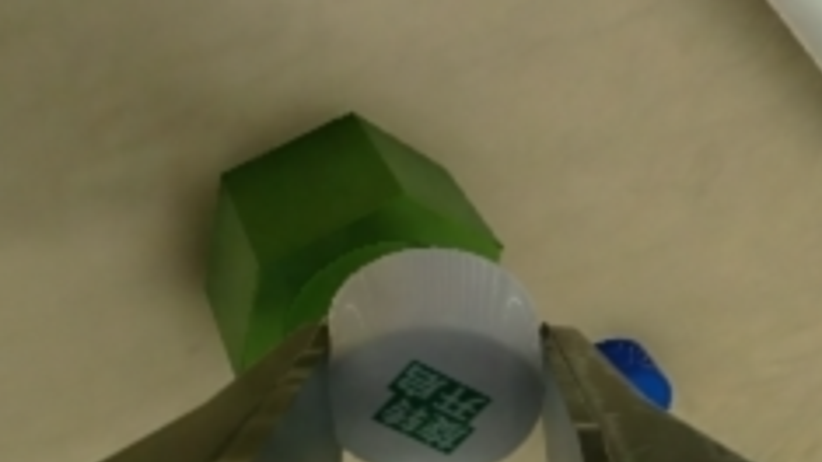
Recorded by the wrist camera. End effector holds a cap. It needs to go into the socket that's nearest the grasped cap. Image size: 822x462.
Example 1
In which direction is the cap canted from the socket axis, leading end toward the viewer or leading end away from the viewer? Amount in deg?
Away, 9°

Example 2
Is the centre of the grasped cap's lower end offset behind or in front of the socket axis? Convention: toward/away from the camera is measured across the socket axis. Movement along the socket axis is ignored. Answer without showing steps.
In front

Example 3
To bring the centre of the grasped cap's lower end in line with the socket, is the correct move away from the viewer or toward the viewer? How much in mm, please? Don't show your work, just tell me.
Away, 14 mm

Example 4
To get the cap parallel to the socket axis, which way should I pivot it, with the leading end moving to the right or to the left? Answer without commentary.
Left

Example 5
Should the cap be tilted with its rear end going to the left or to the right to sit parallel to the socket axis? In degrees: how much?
Right, 21°
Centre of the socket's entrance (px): (375, 317)
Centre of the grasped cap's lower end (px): (432, 328)
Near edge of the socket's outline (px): (340, 257)
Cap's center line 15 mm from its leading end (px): (431, 407)
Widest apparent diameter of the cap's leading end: 210 px
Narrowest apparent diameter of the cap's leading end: 155 px
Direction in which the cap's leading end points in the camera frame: [-0.02, -0.55, 0.84]
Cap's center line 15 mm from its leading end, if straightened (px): (475, 402)
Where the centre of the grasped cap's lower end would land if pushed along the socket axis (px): (382, 241)
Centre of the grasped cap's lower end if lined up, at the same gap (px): (422, 406)
